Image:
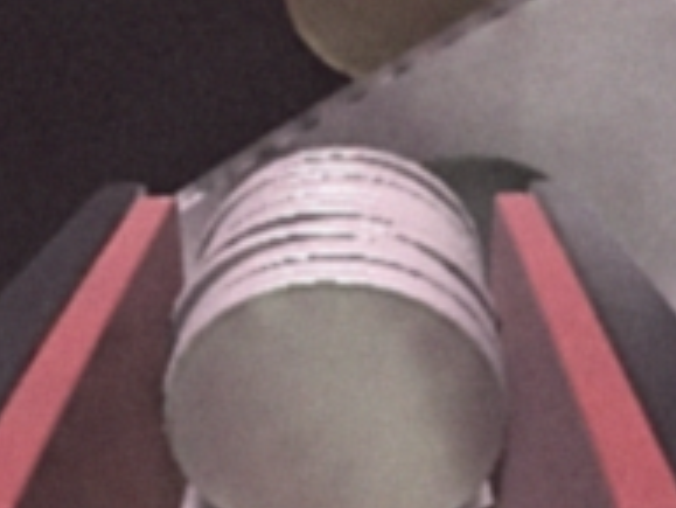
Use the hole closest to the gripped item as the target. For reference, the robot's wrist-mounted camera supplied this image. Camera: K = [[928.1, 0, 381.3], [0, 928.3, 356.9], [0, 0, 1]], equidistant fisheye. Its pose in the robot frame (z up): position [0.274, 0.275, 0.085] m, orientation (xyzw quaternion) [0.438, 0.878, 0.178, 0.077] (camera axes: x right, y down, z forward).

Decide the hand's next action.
Tilt the gripped item's rear end 3° right and 12° closer to the camera, pivoting on its leading end. Move the gripped item 11.9 mm right and 5.9 mm farther from the camera. Then push it straight in.
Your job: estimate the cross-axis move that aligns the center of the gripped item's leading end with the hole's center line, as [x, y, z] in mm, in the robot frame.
[-4.6, 12.5, 0.0]
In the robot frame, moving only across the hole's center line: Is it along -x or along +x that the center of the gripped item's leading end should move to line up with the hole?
-x
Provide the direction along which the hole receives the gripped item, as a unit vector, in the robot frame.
[0.00, 0.00, -1.00]
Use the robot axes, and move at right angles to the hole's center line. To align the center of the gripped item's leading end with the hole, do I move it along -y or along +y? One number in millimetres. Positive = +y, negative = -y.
12.5
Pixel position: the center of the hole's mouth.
[471, 291]
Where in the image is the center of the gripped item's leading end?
[340, 276]
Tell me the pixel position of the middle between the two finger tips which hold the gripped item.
[337, 321]
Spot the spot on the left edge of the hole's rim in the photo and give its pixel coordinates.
[331, 313]
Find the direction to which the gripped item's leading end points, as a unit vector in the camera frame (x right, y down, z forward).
[-0.01, -0.58, 0.82]
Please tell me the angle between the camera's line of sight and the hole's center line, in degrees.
19
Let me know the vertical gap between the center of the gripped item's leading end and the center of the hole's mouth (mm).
7.2
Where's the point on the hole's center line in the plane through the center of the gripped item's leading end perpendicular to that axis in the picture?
[479, 316]
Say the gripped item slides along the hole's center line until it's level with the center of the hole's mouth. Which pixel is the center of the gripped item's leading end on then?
[341, 254]
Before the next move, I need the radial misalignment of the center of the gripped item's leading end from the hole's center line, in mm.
13.3
